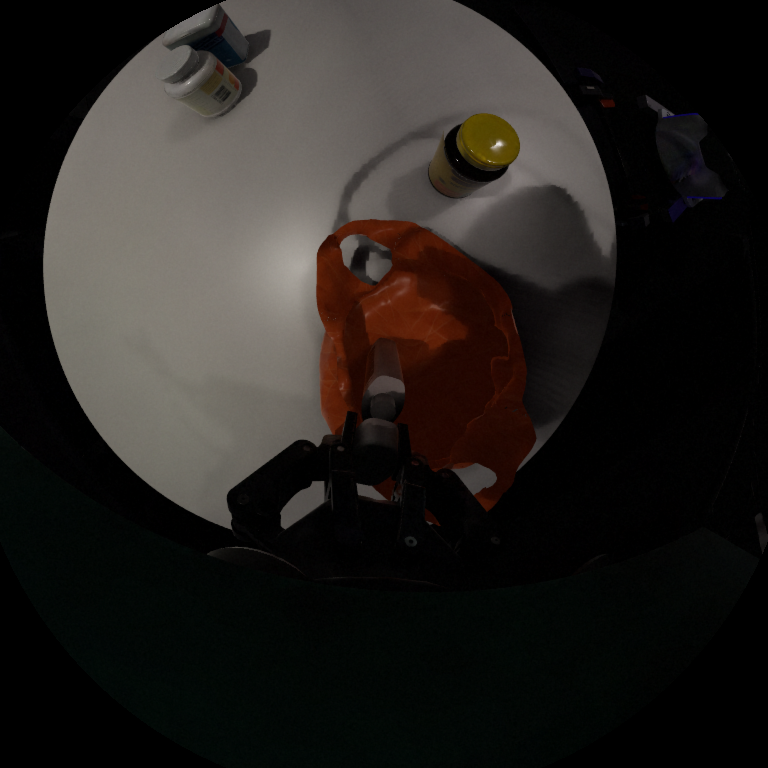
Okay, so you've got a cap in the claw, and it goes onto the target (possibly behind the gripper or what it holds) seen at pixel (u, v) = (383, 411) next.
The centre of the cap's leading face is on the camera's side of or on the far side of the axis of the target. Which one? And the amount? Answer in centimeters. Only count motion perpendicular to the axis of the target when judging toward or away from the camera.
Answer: 1.08 cm to the far side
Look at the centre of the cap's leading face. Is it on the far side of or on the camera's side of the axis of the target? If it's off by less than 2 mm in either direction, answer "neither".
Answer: Far side
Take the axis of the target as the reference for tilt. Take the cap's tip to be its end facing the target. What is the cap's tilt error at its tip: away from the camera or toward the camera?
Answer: The tip is off by 12° toward the camera.
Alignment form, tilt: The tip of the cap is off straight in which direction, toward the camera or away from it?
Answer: The tip is off straight by 12° toward the camera.
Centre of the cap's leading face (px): (373, 441)
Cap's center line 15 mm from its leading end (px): (371, 459)
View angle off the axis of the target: 32 deg
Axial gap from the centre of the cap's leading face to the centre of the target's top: 2.10 cm
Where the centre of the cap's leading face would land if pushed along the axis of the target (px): (373, 424)
